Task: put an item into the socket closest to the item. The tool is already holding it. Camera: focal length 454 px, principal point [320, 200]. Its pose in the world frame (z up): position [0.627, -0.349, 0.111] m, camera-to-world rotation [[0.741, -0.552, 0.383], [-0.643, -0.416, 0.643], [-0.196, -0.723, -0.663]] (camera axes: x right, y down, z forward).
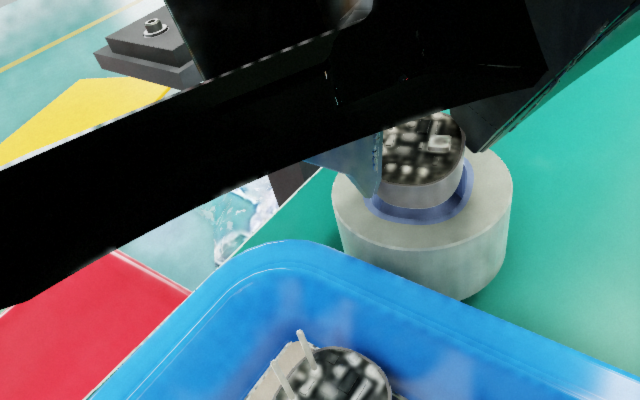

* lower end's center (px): [417, 172]
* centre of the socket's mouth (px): [417, 182]
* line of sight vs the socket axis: 48.6°
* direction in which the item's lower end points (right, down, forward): [0.25, 0.62, 0.75]
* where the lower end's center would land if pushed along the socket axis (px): [418, 183]
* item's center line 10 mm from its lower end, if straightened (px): [415, 143]
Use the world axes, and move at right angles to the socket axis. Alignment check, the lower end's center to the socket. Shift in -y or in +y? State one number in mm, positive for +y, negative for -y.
1
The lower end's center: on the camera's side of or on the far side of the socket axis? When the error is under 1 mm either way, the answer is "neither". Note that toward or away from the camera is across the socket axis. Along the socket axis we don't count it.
neither
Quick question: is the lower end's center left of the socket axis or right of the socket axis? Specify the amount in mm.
0 mm
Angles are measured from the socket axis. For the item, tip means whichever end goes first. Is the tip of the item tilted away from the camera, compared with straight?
Yes
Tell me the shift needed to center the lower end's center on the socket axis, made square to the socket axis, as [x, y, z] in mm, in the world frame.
[0.3, 0.6, 0.0]
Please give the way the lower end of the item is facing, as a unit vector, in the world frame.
[0.13, 0.06, -0.99]
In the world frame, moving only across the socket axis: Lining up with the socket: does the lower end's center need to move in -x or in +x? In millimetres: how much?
0 mm
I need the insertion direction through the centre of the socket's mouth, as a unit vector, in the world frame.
[0.00, 0.00, -1.00]
